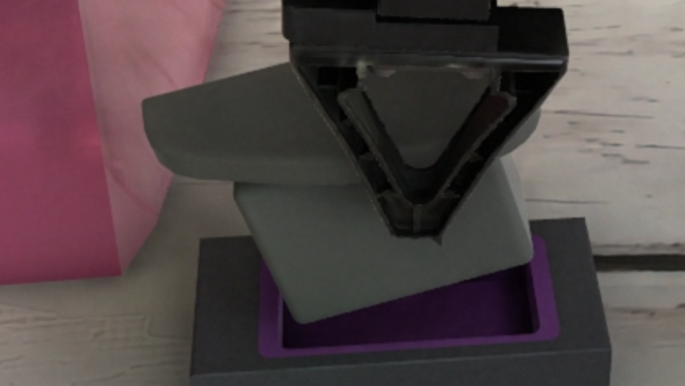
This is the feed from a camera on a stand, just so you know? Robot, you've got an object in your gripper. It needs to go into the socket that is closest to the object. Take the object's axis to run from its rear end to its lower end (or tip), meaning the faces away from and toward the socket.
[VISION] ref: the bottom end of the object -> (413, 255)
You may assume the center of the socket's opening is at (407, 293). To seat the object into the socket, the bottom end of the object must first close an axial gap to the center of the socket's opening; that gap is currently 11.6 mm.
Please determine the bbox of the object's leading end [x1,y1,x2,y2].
[297, 185, 535, 329]
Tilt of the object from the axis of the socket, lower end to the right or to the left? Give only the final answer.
Right
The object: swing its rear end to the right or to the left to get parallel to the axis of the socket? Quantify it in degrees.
16.3° right
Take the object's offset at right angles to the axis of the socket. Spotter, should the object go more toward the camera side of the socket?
Yes
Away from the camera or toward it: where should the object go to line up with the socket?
Toward it
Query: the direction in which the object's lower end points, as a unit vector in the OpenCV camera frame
[0.24, 0.77, 0.59]
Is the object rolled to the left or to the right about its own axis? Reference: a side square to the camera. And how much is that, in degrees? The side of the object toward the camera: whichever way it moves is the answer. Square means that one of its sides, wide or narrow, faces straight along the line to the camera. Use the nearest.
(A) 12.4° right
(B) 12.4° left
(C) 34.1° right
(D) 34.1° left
B
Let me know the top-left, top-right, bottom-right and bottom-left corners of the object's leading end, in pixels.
(298, 247), (522, 185), (535, 264), (297, 329)
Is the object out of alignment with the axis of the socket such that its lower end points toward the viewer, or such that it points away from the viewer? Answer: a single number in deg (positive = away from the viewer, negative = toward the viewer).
0.4
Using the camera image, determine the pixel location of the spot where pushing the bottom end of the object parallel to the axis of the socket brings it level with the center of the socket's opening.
(413, 285)
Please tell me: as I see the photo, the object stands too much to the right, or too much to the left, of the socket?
Too much to the right
